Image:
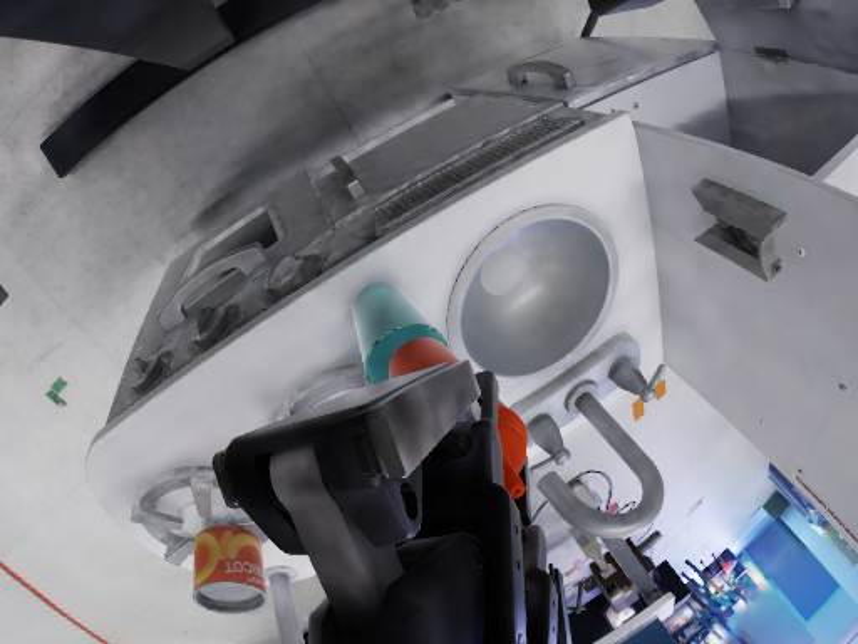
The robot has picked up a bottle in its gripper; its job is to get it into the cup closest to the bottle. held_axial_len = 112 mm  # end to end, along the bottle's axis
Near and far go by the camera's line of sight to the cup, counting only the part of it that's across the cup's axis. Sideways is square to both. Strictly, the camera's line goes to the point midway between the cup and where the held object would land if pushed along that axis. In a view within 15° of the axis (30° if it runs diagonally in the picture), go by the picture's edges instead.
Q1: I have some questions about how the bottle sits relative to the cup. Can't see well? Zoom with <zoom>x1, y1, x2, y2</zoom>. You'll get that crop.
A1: <zoom>290, 230, 700, 640</zoom>
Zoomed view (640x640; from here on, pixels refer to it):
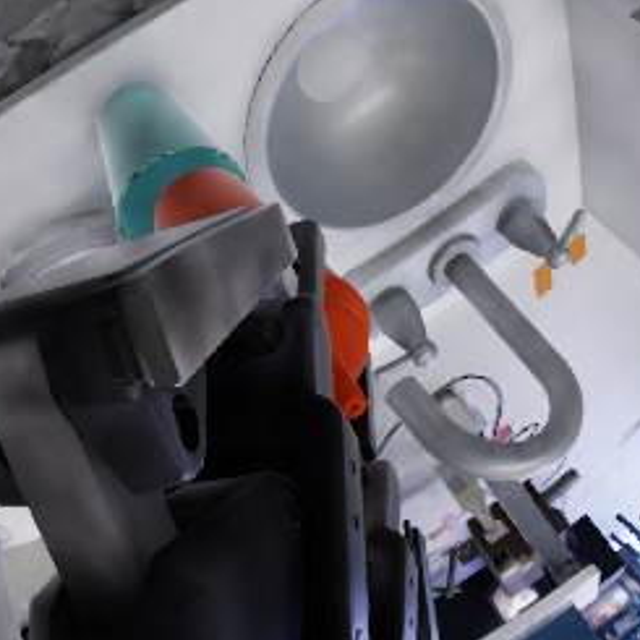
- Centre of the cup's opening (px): (183, 205)
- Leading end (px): (203, 215)
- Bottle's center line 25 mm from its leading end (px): (225, 244)
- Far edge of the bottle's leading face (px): (225, 255)
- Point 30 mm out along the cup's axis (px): (211, 258)
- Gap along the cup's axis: 14 mm
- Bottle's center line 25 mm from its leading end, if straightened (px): (229, 261)
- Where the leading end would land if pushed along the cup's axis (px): (191, 193)

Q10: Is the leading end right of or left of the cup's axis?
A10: Right

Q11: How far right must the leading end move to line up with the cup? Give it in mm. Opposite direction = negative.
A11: -4

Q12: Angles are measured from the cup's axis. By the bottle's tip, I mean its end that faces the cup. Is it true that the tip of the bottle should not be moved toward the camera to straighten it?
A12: No

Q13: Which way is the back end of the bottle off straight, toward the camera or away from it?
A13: Toward the camera, by 15.4°.

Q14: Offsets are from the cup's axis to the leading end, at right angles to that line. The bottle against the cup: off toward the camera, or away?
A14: toward the camera
